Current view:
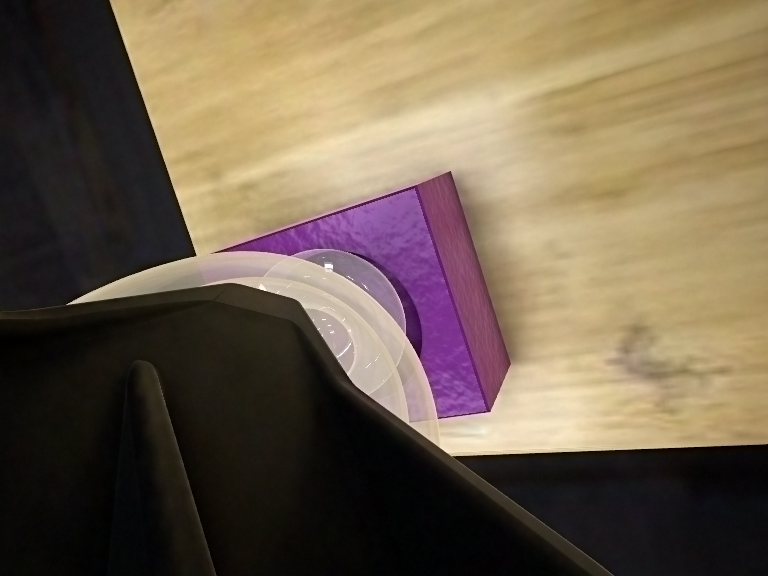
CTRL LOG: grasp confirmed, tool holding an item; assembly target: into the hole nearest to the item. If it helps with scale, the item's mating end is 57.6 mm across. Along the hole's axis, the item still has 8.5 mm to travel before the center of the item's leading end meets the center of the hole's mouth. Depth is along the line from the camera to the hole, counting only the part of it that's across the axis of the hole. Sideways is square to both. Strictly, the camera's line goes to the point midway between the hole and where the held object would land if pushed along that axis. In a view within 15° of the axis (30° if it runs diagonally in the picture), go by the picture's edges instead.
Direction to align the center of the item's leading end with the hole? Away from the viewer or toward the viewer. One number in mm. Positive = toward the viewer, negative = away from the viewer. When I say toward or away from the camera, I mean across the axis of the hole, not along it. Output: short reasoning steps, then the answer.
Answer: Leading end at (327, 326), hole at (345, 328)
Gap along the axis ≈ 8.5 mm
Pushed straight in, it lands at (337, 318)
Its miss has a component of 0.3 px away from the viewer
Scale that way ≈ 2.23 px/mm
Offset = 0.3 / 2.23 = 0.1 mm
Answer: 0.1
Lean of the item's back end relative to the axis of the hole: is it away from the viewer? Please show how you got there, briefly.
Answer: Leading end at (327, 326)
10 mm back along its center line: (321, 335)
If it were straight, that would be at (314, 336)
The difference has a component of 5.8 px toward the viewer
At about 2.36 px/mm, that's 5.8 / 2.36 = 2.5 mm
Its back end leans asin(2.5 / 10) = 14° that way, so its leading end points away from the viewer
Answer: No
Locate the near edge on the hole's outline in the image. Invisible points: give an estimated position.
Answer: (402, 284)
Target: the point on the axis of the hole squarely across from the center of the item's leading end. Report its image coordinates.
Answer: (335, 336)
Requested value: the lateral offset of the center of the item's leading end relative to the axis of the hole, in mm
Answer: 4.9 mm
